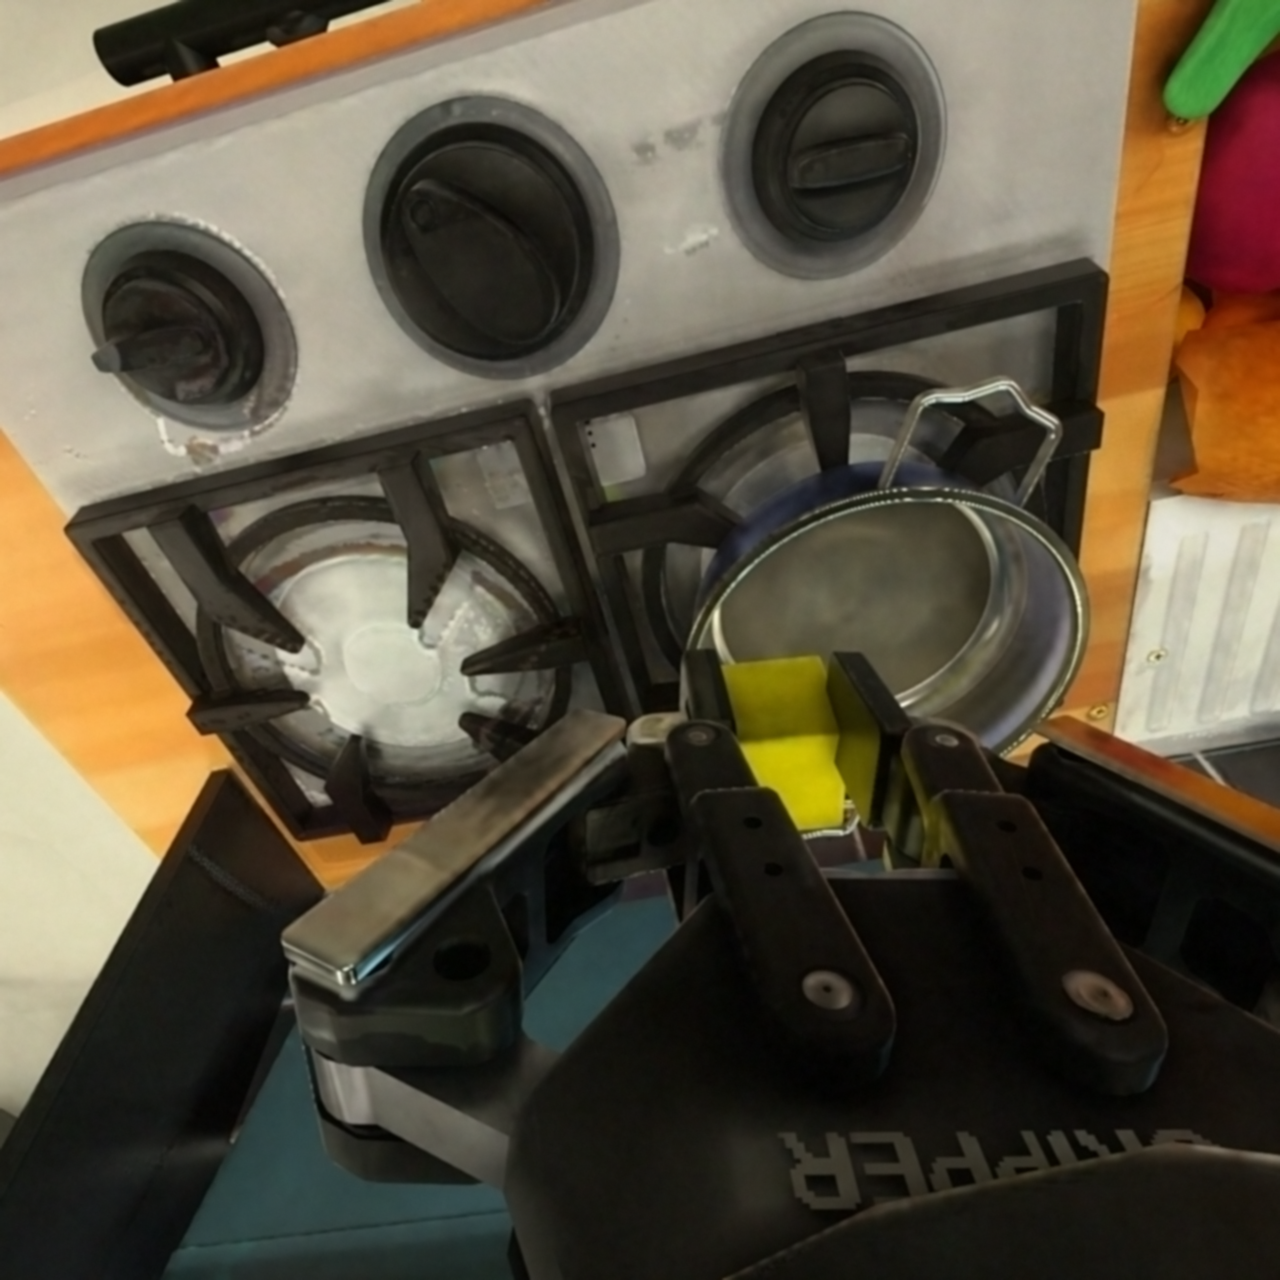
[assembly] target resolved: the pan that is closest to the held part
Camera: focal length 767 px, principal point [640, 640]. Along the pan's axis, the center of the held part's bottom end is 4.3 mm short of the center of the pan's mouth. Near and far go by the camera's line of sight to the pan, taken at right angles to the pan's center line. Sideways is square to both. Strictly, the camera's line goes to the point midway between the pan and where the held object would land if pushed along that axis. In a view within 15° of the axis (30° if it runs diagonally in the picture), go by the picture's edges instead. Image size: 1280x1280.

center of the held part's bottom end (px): [760, 706]
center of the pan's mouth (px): [882, 672]
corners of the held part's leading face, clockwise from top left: [698, 665], [819, 653], [817, 744], [706, 755]
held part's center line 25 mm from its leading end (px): [776, 777]
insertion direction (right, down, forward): [-0.01, -0.58, 0.81]
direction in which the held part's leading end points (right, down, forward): [-0.02, -0.56, 0.83]
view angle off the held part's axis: 40°

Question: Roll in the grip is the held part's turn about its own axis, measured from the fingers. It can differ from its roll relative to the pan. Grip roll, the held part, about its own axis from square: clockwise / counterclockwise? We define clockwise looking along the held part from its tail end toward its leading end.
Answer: counterclockwise

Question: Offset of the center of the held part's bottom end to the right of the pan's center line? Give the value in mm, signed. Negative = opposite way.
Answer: -31.1

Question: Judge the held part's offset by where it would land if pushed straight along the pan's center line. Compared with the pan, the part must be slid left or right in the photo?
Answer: Right
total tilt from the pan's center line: 1°
